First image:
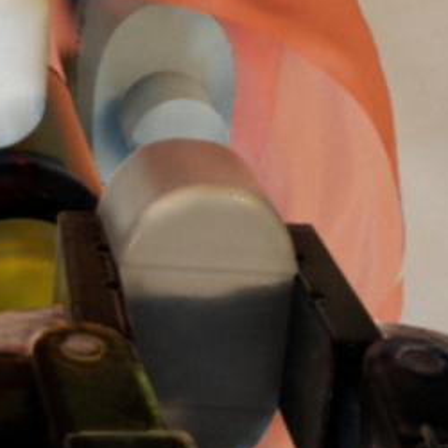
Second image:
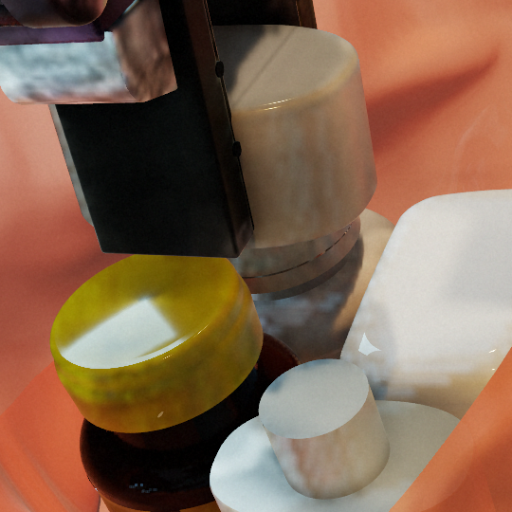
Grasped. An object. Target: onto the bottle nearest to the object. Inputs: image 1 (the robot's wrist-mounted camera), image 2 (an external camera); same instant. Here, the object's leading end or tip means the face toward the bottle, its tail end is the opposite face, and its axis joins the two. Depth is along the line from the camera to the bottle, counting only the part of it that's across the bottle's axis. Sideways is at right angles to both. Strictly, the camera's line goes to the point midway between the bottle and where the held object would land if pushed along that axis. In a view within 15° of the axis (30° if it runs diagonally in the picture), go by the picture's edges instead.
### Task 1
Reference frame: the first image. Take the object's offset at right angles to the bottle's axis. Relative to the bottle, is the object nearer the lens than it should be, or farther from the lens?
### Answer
Farther

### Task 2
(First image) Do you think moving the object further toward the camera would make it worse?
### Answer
No

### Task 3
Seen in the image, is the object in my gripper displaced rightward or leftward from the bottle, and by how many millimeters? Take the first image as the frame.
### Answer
Leftward, 9.7 mm

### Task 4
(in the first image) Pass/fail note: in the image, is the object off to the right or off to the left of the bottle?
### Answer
Off to the left

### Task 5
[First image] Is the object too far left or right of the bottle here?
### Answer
left

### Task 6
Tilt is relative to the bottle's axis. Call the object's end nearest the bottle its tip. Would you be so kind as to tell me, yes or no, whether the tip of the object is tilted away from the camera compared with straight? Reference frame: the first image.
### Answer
Yes

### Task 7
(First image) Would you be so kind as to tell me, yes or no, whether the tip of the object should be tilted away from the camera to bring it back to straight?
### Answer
No
